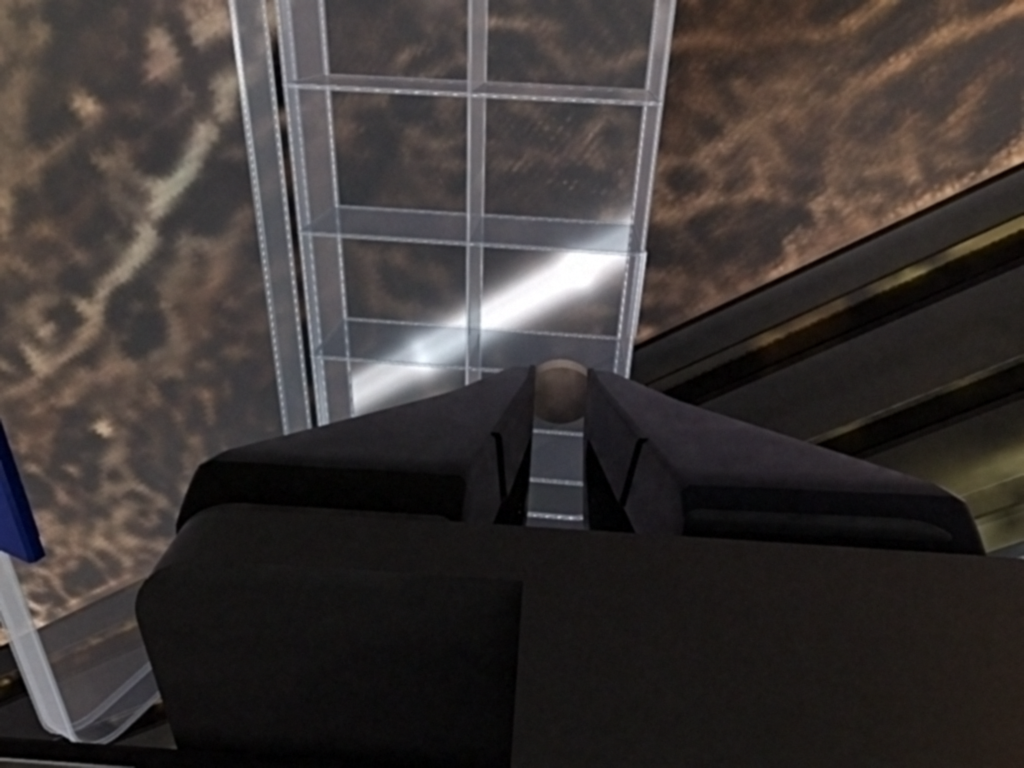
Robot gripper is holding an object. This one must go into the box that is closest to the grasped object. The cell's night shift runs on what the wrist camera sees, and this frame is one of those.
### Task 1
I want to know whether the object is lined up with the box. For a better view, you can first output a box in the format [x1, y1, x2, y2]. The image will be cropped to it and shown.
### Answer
[410, 260, 760, 610]
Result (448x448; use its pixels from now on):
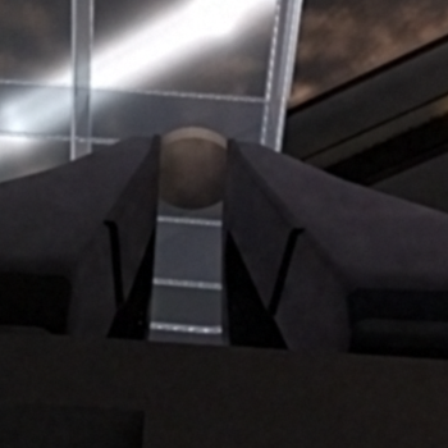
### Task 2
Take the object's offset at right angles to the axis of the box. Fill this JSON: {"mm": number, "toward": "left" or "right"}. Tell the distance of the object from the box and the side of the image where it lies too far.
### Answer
{"mm": 3.1, "toward": "right"}
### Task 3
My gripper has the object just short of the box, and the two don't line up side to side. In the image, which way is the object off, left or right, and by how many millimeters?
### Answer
Right, 3.1 mm
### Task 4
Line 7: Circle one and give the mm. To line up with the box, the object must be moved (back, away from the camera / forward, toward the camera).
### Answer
Forward, toward the camera, 8.5 mm
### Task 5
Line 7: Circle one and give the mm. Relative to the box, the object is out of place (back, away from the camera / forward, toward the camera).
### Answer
Back, away from the camera, 8.5 mm
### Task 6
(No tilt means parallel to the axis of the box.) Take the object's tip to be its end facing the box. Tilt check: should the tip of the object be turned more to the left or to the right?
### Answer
right
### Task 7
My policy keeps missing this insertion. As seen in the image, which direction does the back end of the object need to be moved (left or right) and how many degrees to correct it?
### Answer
Left, 3 degrees
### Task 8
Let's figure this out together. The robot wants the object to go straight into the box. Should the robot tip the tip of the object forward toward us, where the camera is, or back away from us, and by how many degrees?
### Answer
Back away from us, 7 degrees.
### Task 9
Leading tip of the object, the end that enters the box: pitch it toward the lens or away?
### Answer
Away
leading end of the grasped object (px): [192, 159]
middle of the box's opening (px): [178, 69]
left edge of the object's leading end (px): [148, 156]
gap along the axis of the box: 11.2 mm
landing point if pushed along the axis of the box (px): [194, 124]
